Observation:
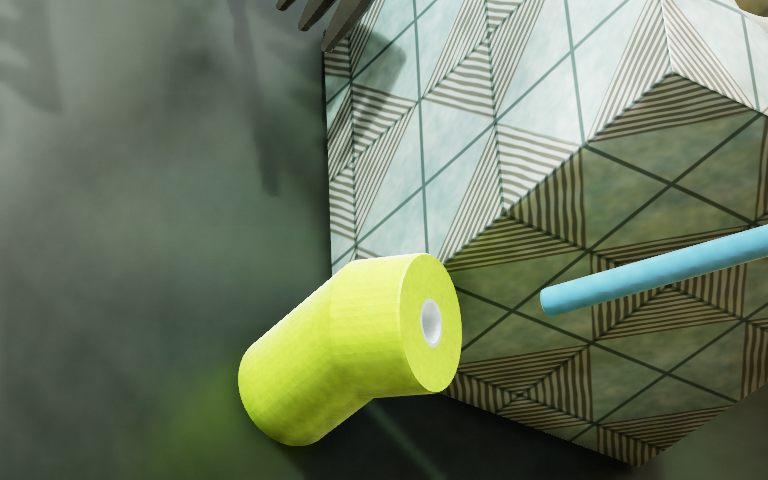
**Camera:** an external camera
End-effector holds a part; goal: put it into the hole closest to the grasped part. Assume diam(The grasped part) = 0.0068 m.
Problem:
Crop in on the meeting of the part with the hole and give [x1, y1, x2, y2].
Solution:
[370, 140, 710, 480]
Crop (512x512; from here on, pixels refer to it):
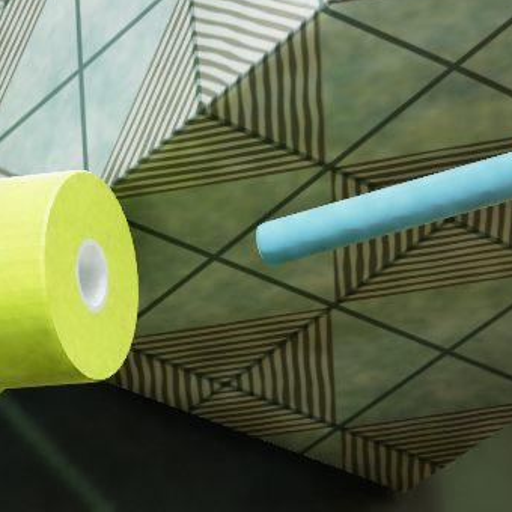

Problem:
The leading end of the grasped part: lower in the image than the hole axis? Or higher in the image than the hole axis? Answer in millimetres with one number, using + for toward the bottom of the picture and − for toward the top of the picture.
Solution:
-2.0

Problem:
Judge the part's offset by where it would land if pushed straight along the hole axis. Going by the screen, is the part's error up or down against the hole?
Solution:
The error is up on the screen.

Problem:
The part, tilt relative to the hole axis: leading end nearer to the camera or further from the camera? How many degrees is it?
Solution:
Nearer, 6°

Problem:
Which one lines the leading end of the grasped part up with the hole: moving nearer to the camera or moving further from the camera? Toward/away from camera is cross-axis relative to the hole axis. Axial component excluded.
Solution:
Nearer

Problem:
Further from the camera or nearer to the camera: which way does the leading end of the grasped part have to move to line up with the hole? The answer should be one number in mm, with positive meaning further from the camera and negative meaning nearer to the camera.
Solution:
-2.1

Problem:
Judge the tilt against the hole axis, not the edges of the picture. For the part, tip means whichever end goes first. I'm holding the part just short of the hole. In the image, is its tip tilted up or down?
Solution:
Down
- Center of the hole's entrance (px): (92, 275)
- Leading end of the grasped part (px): (261, 246)
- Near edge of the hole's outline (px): (78, 276)
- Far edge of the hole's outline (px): (106, 274)
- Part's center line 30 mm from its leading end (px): (447, 194)
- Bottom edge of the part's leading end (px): (267, 268)
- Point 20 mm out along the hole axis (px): (209, 264)
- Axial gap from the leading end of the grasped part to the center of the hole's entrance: 28.1 mm
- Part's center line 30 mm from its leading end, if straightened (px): (448, 229)
